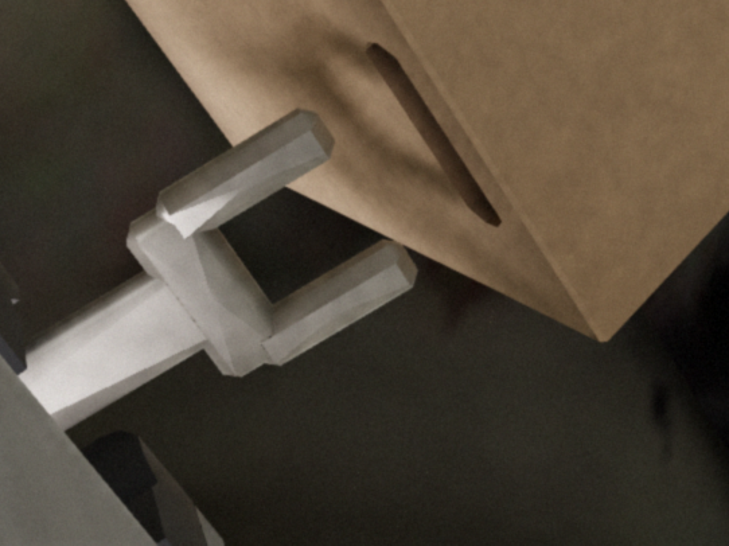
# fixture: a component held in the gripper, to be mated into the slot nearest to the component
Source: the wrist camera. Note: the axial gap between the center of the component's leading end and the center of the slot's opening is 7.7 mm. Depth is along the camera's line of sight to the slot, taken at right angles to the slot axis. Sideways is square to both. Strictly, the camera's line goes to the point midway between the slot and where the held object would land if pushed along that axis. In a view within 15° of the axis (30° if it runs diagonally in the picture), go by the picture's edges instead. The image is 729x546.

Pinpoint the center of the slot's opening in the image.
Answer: (434, 136)
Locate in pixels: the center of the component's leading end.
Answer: (368, 192)
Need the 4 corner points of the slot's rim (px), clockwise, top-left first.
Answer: (357, 39), (387, 45), (508, 232), (475, 218)
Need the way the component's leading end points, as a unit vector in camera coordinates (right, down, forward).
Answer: [0.85, -0.52, -0.06]
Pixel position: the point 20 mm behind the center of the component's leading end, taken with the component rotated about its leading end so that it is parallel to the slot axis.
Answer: (194, 357)
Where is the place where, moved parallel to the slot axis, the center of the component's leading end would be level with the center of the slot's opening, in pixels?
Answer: (430, 134)
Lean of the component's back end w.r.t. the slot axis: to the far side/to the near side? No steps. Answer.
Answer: far side
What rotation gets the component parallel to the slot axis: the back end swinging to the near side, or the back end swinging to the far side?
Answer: near side
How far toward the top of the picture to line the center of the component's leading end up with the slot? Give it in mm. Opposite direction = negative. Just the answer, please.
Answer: -0.3
